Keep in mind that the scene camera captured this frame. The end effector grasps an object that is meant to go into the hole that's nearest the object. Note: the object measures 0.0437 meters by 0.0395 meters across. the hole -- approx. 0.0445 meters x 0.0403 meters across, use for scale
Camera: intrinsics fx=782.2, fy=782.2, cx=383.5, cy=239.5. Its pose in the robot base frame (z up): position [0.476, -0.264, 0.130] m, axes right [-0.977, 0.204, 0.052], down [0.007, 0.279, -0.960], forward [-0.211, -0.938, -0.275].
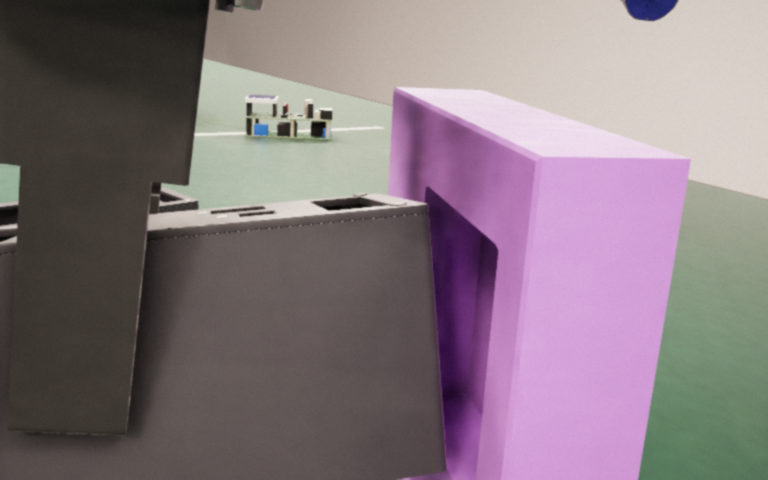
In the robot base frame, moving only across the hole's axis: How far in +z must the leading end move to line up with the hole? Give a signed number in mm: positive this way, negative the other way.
-0.2
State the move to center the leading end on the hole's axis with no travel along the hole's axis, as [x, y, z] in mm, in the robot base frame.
[0.0, 9.2, -0.2]
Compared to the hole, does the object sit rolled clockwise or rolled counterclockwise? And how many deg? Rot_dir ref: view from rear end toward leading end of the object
counterclockwise, 11°
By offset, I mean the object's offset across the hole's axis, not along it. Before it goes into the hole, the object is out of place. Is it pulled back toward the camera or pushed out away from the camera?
Pushed out
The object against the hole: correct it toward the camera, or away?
toward the camera
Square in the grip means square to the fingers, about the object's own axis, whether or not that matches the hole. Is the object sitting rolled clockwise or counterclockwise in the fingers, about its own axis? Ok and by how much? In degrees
counterclockwise, 10°
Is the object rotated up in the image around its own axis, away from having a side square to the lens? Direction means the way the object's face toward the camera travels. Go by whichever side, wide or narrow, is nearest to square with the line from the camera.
no
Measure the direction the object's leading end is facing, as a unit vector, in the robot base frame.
[-1.00, -0.01, 0.09]
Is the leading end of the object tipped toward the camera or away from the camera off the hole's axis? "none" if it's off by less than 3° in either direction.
none
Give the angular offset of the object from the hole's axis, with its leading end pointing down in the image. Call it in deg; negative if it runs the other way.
-5
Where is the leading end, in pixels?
[411, 315]
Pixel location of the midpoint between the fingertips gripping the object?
[91, 353]
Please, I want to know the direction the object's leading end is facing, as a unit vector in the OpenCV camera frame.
[0.98, -0.10, 0.20]
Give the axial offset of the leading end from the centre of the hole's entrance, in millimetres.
4.1 mm
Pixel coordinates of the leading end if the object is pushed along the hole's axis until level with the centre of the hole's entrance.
[432, 315]
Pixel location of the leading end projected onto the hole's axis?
[424, 336]
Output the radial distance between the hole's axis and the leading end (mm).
9.2 mm
